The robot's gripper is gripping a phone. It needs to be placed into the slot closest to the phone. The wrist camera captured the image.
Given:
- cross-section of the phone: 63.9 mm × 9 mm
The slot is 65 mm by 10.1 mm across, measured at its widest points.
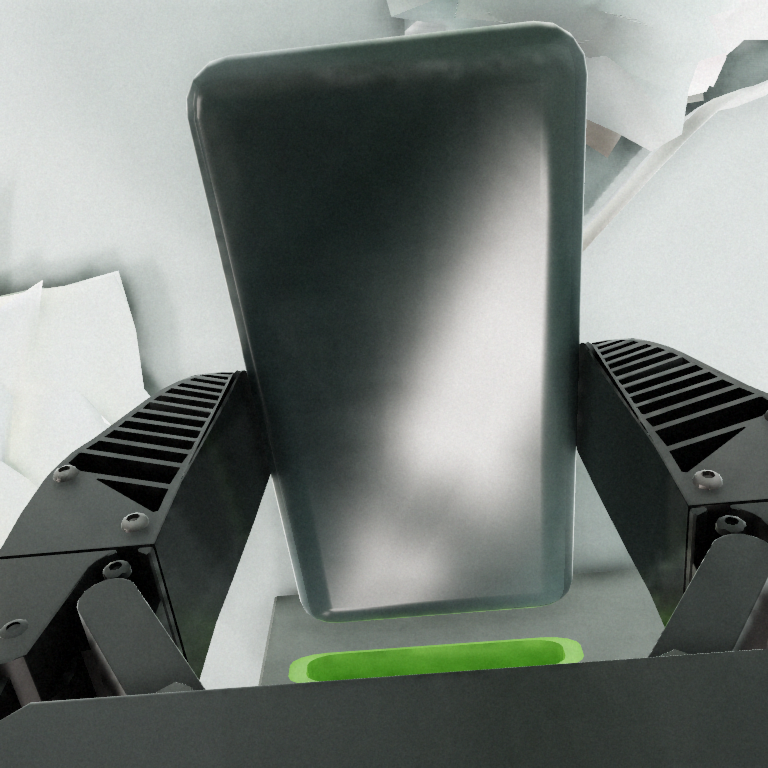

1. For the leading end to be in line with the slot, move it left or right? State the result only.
left
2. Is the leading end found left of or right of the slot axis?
right
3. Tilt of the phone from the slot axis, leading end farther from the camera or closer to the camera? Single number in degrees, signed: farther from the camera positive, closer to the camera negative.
11.1
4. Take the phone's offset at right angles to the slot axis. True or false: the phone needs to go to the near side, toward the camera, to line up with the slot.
False
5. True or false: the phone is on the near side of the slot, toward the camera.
True
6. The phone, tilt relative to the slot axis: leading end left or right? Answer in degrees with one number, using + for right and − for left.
1.0
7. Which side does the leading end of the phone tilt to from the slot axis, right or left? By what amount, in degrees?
1.0° right
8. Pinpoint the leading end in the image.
(437, 608)
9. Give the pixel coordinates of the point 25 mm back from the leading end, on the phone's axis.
(429, 533)
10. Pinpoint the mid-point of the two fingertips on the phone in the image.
(415, 384)
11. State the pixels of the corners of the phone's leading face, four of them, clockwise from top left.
(321, 607), (553, 588), (557, 609), (319, 627)
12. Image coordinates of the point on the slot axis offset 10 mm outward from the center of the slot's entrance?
(432, 628)
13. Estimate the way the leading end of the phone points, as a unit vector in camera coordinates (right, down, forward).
[0.10, 0.82, 0.56]
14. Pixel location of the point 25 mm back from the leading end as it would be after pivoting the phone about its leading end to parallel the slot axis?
(430, 519)
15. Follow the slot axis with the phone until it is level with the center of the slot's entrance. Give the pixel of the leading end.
(441, 667)
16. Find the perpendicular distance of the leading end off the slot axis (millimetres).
3
